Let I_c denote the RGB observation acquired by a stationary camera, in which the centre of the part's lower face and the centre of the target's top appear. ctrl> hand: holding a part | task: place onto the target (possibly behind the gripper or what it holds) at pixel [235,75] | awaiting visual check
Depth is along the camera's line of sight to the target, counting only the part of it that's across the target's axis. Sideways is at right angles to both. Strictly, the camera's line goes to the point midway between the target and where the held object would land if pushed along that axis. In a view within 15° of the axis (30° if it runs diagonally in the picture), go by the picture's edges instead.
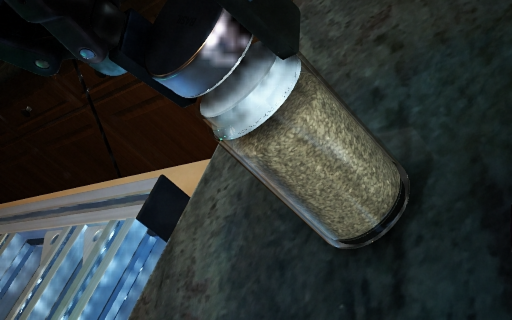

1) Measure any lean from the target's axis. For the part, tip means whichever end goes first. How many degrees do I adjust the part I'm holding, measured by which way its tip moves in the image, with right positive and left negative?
-10°
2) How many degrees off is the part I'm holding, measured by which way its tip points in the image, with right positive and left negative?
10°
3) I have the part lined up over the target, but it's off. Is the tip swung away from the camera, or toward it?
Away from the camera.
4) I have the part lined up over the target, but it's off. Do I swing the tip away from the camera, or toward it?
Toward the camera.
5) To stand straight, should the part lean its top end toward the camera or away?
away
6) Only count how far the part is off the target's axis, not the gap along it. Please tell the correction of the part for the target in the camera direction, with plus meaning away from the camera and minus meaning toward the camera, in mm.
-8.3 mm
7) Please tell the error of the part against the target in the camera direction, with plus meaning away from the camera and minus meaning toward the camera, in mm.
+8.3 mm
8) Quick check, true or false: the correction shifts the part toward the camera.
True
